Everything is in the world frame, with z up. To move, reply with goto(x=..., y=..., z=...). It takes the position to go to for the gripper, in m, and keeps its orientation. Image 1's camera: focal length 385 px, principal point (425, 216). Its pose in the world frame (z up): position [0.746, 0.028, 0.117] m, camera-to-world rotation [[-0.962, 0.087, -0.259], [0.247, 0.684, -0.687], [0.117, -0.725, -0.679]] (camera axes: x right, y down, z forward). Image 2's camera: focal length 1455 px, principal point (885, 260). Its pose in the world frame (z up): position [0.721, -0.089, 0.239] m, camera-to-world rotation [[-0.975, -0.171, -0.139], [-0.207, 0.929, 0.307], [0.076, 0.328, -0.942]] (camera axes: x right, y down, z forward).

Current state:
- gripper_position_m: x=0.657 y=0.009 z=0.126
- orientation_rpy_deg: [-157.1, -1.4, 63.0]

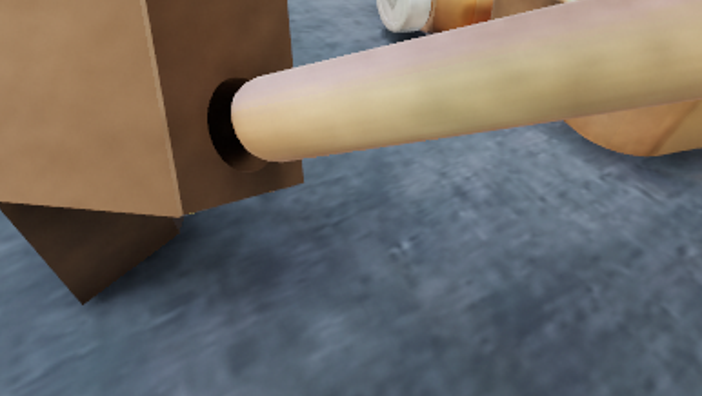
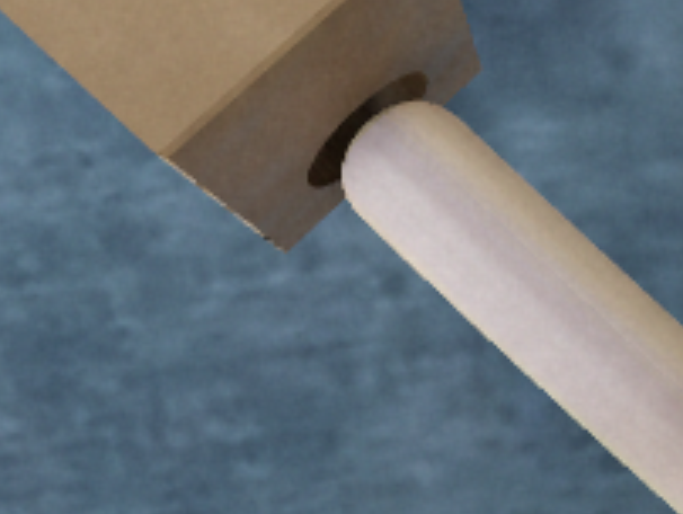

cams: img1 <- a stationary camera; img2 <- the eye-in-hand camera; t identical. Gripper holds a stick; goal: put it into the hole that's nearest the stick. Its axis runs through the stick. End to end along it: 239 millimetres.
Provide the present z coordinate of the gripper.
0.126
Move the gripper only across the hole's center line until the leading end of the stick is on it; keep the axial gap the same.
goto(x=0.657, y=0.009, z=0.126)
